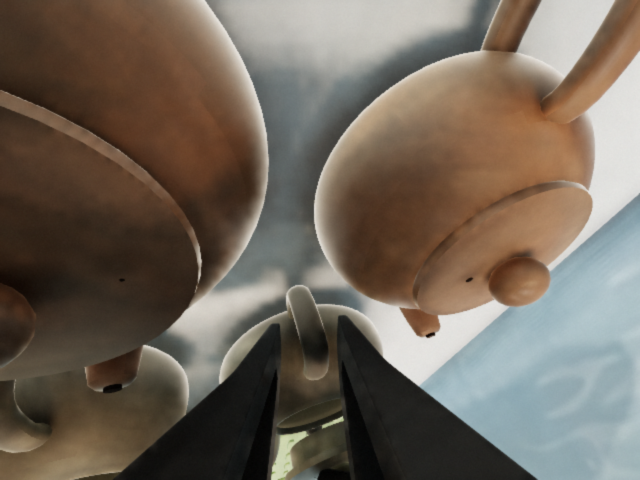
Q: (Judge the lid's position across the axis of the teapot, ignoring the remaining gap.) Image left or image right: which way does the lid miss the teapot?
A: Image right
